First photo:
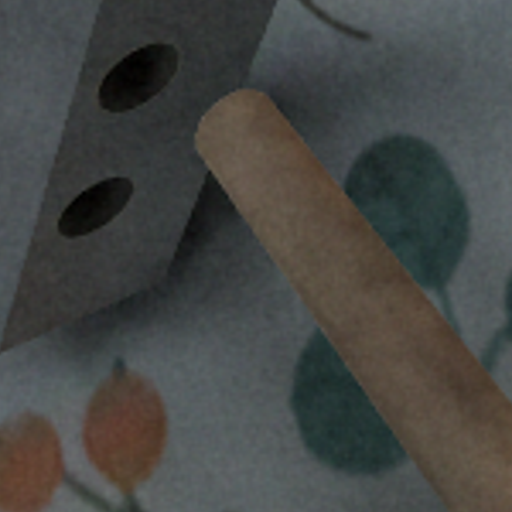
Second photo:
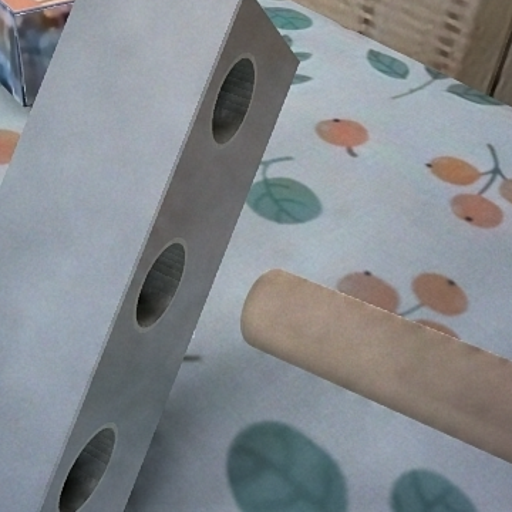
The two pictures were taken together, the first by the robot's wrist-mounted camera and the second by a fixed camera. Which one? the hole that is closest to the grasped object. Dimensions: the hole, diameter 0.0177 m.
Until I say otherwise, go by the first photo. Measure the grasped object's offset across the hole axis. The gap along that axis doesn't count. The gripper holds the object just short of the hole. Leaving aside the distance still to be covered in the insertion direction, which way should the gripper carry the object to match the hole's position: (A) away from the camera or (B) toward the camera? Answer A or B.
B

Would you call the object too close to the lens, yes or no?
No

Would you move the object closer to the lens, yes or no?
Yes

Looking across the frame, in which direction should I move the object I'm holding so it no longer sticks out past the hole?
To the left.

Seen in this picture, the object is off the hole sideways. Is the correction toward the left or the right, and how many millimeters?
Toward the left, 9 mm
